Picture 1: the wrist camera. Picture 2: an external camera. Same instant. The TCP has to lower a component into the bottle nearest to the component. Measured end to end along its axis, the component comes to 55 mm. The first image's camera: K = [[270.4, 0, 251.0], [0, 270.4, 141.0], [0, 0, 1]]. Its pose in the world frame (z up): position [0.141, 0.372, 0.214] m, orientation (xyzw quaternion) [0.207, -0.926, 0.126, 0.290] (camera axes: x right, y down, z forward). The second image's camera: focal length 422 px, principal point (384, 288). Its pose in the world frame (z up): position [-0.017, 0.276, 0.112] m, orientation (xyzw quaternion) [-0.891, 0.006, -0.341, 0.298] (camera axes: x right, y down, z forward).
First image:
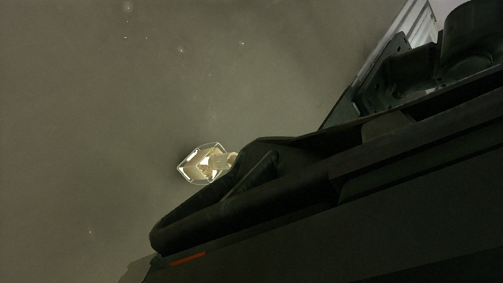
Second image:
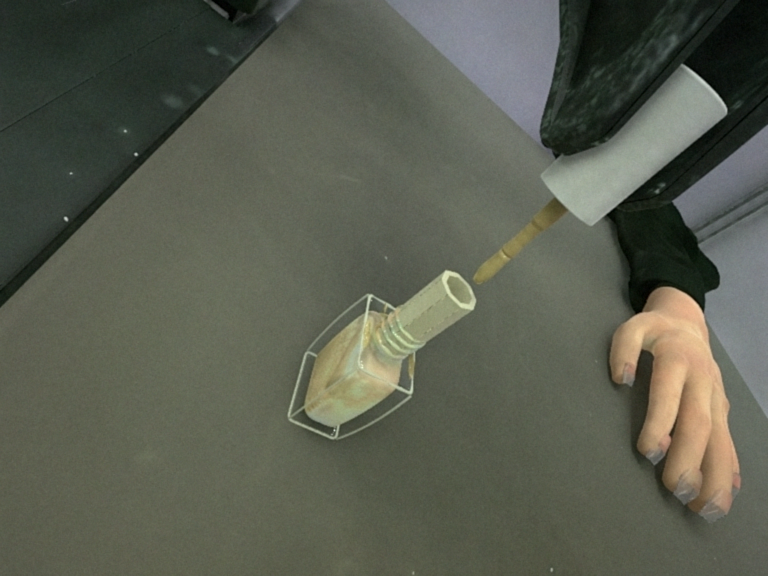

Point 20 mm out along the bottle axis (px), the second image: (527, 238)
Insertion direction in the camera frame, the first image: [-0.59, 0.11, 0.80]
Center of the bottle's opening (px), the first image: (234, 160)
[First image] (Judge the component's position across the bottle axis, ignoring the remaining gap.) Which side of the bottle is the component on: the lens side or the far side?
the lens side
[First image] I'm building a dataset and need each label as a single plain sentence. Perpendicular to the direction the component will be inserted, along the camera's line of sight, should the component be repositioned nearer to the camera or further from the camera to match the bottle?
It should be repositioned further from the camera.
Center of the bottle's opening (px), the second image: (459, 289)
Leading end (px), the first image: (228, 160)
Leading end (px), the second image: (476, 280)
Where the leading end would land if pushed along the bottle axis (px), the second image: (470, 285)
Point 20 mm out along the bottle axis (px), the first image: (252, 158)
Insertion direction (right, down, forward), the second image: [-0.61, 0.53, 0.59]
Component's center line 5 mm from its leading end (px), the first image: (232, 160)
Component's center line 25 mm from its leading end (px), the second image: (558, 207)
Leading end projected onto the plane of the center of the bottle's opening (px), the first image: (226, 160)
